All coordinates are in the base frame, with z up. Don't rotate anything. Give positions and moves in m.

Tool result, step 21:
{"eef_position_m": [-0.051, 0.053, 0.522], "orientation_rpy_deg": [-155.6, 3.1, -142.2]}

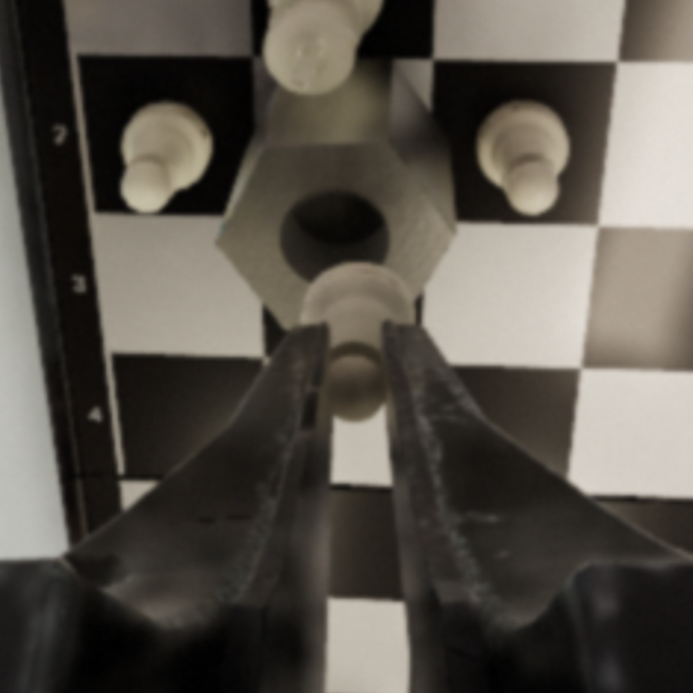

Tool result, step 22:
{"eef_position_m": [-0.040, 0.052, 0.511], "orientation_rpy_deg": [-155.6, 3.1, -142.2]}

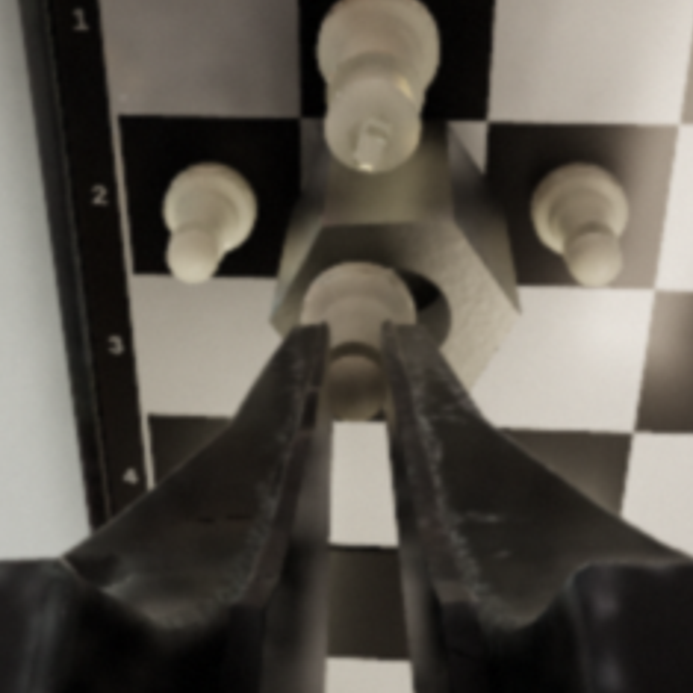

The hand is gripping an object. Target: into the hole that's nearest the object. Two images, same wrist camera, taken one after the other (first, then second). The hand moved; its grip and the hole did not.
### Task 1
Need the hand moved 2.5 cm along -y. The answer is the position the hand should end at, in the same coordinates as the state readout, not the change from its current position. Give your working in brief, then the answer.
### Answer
Now at [-0.040, 0.052, 0.511]
Move by [0.000, -0.025, 0.000]
x: -0.040 + 0.000 = -0.040
y: 0.052 - 0.025 = 0.027
z: 0.511 + 0.000 = 0.511
Final answer: [-0.040, 0.027, 0.511]
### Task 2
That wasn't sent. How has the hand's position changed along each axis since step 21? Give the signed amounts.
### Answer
[0.011, -0.001, -0.011]
